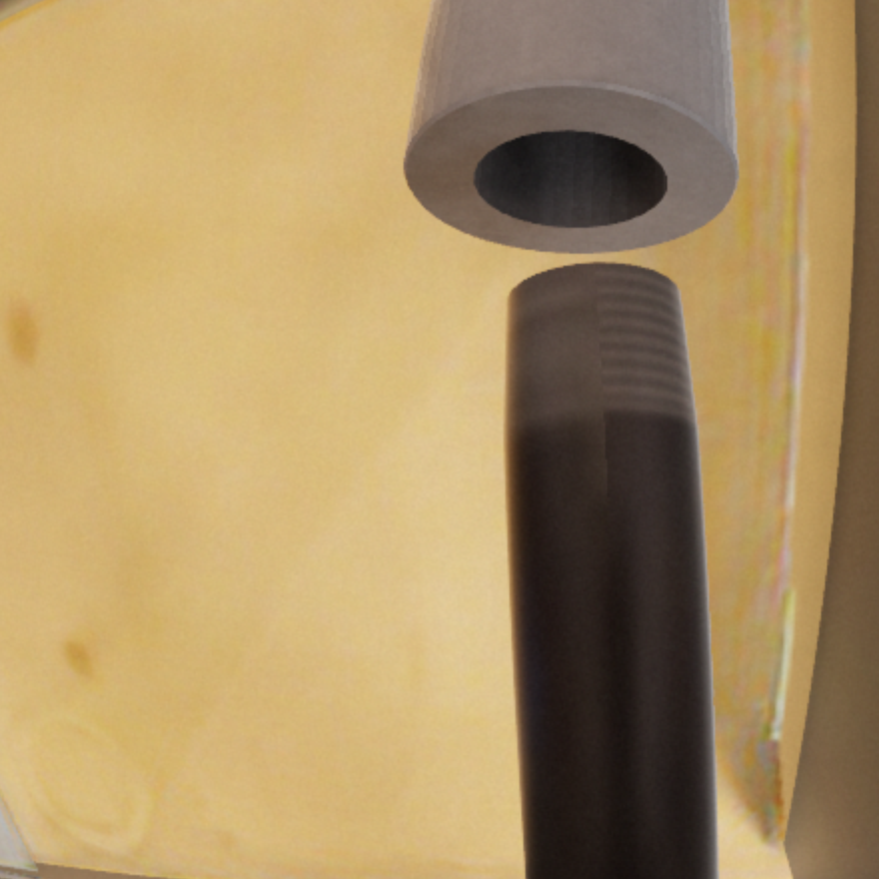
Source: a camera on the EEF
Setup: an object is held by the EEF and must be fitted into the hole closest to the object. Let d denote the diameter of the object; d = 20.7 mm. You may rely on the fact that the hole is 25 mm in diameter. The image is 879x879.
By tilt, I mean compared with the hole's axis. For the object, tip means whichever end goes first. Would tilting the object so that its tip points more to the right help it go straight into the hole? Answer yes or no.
yes
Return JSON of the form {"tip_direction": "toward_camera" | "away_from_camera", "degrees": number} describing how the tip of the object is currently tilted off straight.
{"tip_direction": "away_from_camera", "degrees": 2}
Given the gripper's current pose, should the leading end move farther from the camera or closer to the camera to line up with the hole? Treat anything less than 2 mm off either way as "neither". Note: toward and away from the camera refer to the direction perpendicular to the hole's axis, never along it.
Farther
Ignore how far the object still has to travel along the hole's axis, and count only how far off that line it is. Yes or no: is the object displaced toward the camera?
Yes
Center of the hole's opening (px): (570, 184)
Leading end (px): (593, 301)
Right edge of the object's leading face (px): (680, 300)
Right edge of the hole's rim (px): (667, 188)
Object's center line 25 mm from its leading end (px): (605, 520)
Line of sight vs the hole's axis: 58 deg
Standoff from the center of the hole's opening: 20.8 mm
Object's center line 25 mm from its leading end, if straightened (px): (586, 521)
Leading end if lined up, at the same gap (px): (564, 326)
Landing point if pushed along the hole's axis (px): (598, 150)
